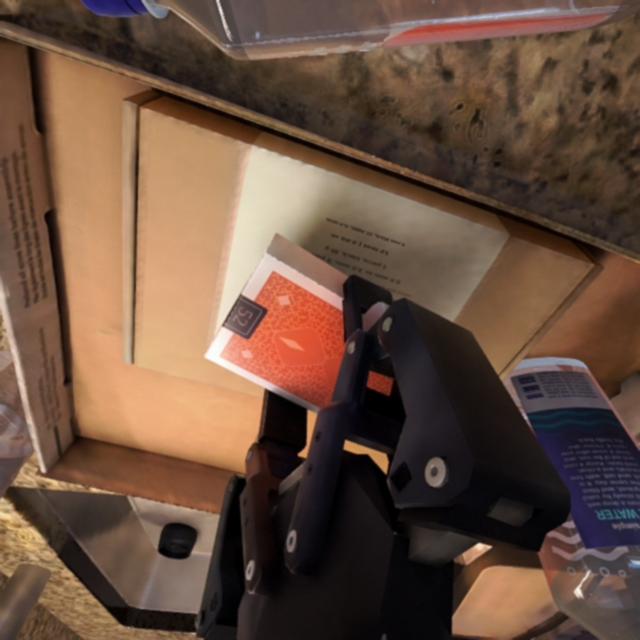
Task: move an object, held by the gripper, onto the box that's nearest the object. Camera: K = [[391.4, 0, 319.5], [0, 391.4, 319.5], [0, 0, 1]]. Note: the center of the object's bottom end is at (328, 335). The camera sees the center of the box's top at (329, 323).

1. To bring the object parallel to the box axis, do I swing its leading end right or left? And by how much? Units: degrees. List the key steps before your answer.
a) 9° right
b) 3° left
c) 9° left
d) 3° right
Leading end at (328, 335)
10 mm back along its center line: (326, 348)
If it were straight, that would be at (327, 349)
The difference has a component of 1.4 px left
At about 2.16 px/mm, that's 1.4 / 2.16 = 0.6 mm
Its back end leans asin(0.6 / 10) = 3° that way, so its leading end points right
So: b
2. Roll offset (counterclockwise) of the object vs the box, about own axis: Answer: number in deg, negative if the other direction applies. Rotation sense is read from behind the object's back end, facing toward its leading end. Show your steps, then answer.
Across its leading end, its midline runs from (243, 287) to (404, 378)
Matched to the box, that would run from (236, 304) to (416, 364)
So it's rolled about 14° clockwise
So: -14
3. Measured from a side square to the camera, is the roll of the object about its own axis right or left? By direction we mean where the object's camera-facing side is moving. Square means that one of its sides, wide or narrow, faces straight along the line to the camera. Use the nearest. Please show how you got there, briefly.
Across its leading end, its midline runs from (243, 287) to (404, 378)
Square to the camera, that would run from (234, 319) to (423, 351)
So it's rolled about 25° right
So: right
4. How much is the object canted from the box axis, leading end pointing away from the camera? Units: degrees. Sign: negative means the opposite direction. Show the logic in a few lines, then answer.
If it were straight, the object would be seen about 40° from end-on
It's seen about 39° from end-on
Its back end leans 40 - 39 = 1° closer to the camera, so its leading end points farther from the camera
So: 1
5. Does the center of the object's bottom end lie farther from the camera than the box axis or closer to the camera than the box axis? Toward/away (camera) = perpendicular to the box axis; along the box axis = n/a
closer
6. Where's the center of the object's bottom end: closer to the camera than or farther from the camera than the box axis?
closer
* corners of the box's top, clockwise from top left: (121, 96), (608, 268), (444, 447), (120, 364)
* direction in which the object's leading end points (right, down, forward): [0.12, -0.59, 0.80]
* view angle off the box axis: 38°
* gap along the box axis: 31.2 mm
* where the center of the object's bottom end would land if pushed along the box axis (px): (330, 298)
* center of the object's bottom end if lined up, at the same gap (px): (327, 360)
